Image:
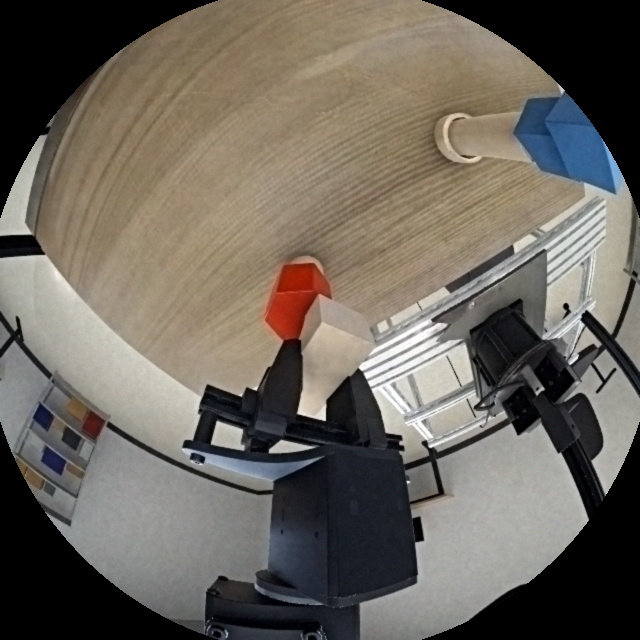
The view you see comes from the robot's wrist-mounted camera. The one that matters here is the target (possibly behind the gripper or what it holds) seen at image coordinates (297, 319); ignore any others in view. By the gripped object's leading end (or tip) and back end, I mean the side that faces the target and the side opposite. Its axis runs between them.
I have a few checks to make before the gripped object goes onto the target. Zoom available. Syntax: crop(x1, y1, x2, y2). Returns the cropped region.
crop(220, 220, 390, 390)
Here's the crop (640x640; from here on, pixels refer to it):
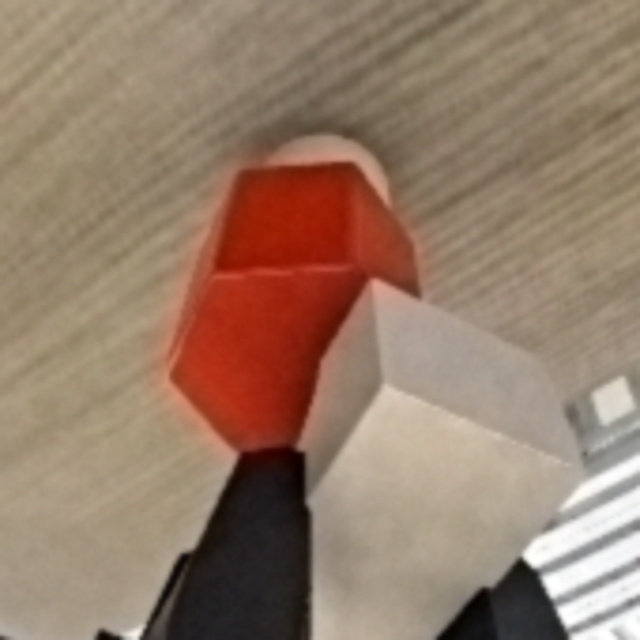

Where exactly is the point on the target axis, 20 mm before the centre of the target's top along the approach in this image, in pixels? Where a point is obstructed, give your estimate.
[285, 455]

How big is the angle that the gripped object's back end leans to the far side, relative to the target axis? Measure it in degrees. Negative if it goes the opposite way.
-5

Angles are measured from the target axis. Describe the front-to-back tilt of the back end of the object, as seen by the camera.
Leaning toward the camera

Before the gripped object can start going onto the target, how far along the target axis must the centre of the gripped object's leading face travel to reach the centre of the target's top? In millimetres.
11.9 mm

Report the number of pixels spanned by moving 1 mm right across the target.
6.1

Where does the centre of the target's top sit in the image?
[293, 373]

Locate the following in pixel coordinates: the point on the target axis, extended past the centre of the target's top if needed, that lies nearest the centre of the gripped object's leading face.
[288, 420]

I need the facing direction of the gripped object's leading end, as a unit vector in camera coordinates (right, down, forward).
[-0.05, -0.54, 0.84]

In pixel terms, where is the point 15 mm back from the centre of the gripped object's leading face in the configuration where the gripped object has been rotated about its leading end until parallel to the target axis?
[358, 540]

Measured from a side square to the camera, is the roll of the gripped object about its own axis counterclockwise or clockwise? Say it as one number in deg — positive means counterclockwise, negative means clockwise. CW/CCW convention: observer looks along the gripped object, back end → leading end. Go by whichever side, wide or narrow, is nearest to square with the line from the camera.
-30

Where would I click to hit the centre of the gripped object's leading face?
[358, 470]

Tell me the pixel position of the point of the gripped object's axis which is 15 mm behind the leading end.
[361, 534]

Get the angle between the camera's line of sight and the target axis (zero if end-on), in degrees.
37°

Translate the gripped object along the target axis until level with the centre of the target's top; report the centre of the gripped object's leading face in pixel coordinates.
[357, 423]

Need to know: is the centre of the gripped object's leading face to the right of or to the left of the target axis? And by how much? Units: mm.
Right, 11.2 mm

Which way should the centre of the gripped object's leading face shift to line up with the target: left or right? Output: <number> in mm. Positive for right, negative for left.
-11.2

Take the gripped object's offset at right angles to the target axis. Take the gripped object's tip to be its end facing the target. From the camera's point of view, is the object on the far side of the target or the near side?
The far side
